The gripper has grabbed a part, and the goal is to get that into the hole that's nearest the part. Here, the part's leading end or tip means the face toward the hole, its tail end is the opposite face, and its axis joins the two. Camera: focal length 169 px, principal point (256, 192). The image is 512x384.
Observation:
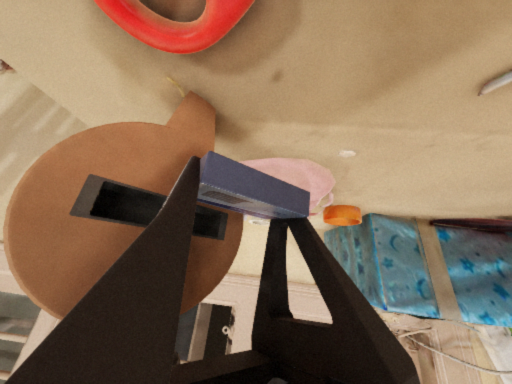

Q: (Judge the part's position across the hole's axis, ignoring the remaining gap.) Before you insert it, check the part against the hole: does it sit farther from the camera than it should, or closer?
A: Farther

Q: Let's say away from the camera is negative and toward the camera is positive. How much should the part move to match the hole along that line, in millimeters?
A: +30.8 mm

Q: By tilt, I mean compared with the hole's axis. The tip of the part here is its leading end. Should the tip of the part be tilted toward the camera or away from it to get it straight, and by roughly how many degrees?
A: Toward the camera, 12.2°
